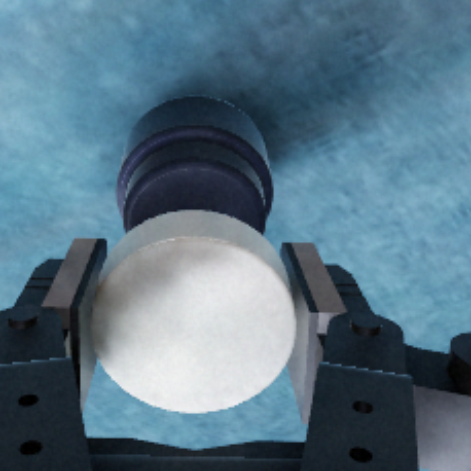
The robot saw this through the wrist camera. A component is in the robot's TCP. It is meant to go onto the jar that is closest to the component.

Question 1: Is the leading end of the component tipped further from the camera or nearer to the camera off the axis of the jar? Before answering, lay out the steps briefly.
If it were straight, the component would be seen about 40° from end-on
It's seen about 32° from end-on
Its rear end leans 40 - 32 = 8° nearer to the camera, so its leading end points further from the camera
So: further
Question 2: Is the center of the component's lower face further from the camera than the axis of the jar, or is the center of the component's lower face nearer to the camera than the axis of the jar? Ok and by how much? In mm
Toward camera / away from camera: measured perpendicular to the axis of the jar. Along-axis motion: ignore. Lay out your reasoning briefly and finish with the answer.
Leading end at (193,295), jar at (194,225)
Gap along the axis ≈ 23.3 mm
Pushed straight on, it lands at (193,231)
Its miss has a component of 6.8 px further from the camera
Scale that way ≈ 3.49 px/mm
Offset = 6.8 / 3.49 = 1.9 mm
So: 1.9 mm further
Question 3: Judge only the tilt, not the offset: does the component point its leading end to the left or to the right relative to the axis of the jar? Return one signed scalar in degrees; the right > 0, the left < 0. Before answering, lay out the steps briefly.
Leading end at (193,295)
10 mm back along its center line: (193,323)
If it were straight, that would be at (193,328)
The difference has a component of 0.0 px to the right
At about 5.1 px/mm, that's 0.0 / 5.1 = 0.0 mm
Its rear end leans asin(0.0 / 10) = 0° that way
So: 0
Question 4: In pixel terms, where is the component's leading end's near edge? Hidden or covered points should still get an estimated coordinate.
(193,208)
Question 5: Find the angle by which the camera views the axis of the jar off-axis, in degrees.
34
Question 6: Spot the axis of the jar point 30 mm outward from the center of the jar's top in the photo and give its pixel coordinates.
(194,309)
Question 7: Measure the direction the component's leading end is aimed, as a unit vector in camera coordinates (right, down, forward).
[0.01, -0.35, 0.94]
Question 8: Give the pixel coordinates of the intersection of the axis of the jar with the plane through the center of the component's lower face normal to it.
(194,288)
